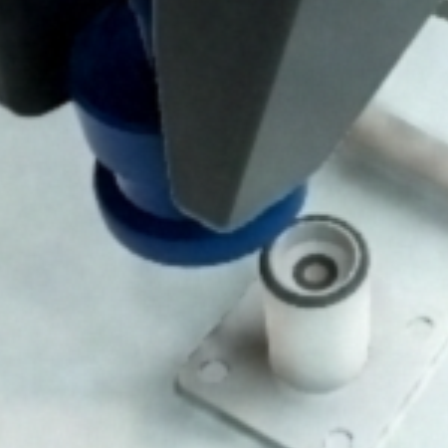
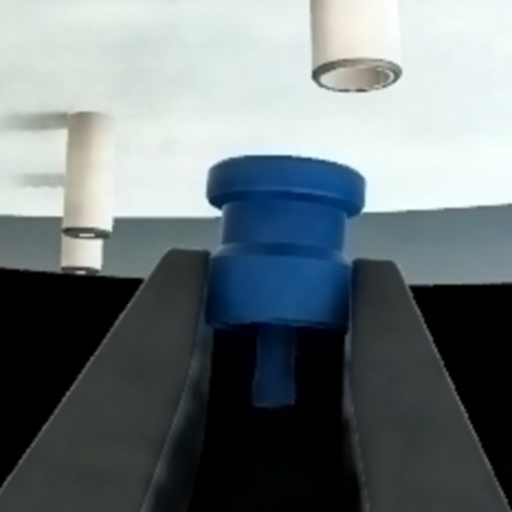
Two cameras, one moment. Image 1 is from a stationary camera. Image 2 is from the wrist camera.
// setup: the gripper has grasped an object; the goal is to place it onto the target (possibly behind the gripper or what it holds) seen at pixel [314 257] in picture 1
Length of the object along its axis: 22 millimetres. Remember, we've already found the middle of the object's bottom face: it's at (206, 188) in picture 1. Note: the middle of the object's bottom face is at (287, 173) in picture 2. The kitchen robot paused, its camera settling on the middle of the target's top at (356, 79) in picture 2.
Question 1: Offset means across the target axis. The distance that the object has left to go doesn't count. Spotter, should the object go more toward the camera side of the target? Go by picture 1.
Yes

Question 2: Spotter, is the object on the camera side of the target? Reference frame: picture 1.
No

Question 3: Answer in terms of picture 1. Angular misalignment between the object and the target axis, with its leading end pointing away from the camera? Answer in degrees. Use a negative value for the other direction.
-3

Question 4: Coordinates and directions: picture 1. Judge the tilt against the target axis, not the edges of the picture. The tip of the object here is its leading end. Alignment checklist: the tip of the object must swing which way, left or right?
left

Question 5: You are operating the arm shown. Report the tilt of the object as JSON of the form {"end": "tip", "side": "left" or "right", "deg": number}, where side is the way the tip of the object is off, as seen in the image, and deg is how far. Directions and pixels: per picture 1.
{"end": "tip", "side": "right", "deg": 3}
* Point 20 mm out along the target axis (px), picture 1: (306, 99)
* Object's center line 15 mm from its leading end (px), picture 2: (277, 331)
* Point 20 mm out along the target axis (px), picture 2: (366, 292)
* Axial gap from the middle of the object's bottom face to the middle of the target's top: 8.0 mm
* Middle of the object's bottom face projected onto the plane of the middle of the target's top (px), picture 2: (285, 93)
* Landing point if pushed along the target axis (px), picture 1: (215, 247)
